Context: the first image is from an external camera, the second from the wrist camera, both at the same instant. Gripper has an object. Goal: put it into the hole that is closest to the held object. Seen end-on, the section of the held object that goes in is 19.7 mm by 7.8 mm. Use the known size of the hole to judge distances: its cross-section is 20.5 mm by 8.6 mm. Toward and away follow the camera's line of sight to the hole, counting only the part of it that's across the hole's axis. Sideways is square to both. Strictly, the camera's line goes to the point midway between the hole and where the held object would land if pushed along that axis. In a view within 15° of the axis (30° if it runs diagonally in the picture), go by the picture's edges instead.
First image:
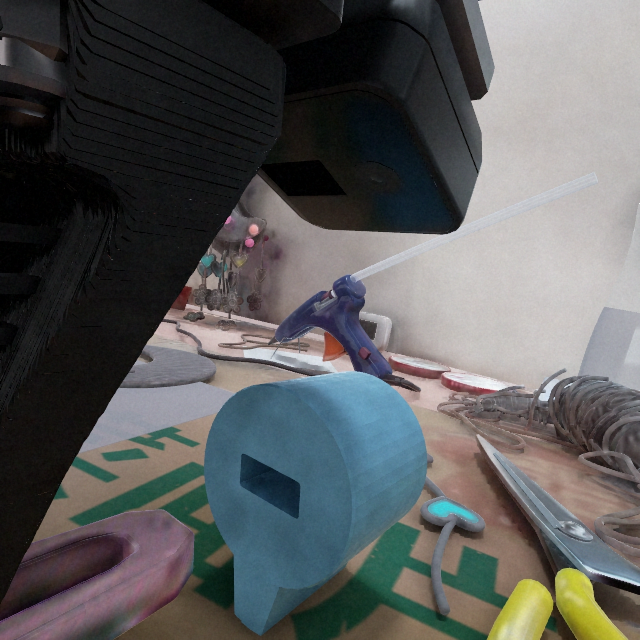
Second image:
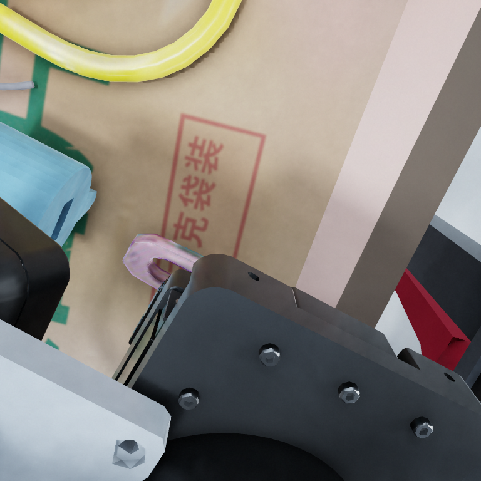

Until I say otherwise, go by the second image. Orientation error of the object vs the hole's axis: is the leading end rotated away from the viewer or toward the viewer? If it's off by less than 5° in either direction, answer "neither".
neither
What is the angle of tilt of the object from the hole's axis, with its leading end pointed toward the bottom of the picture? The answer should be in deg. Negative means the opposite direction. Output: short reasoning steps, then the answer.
Leading end at (129, 247)
10 mm back along its center line: (152, 258)
If it were straight, that would be at (152, 258)
The difference has a component of 0.5 px toward the bottom of the picture
At about 2.51 px/mm, that's 0.5 / 2.51 = 0.2 mm
Its back end leans asin(0.2 / 10) = 1° that way, so its leading end points toward the top of the picture
Answer: -1
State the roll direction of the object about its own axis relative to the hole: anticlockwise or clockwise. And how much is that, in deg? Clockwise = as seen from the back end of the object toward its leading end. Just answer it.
1° anticlockwise
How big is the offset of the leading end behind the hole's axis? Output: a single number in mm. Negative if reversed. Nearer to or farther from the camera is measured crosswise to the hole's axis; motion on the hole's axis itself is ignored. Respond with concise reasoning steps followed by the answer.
The second image: leading end at (129, 247), hole at (60, 222)
The first image: leading end at (179, 538), hole at (268, 484)
Let g be the gap along the axis, d the offset away from the second image's camera, and s the offset downward in the second image
s ≈ -3.3 mm
In the second image it looks 27.0 mm out along the axis: 0.97 g + 0.24 d = 27.0
In the first image it looks 18.7 mm out along the axis: 0.72 g + 0.63 d + 0.31 s = 18.7
Solving: g = 28.0 mm, d = -0.7 mm
Answer: -0.7
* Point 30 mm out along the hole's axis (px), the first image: (160, 530)
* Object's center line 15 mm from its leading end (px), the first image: (98, 575)
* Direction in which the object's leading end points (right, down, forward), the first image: [0.61, -0.01, 0.79]
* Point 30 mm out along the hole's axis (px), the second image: (130, 256)
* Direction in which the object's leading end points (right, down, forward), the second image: [-0.87, -0.47, -0.15]
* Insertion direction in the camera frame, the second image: [-0.88, -0.45, -0.12]
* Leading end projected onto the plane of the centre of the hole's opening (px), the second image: (64, 214)
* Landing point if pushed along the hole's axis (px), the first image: (277, 493)
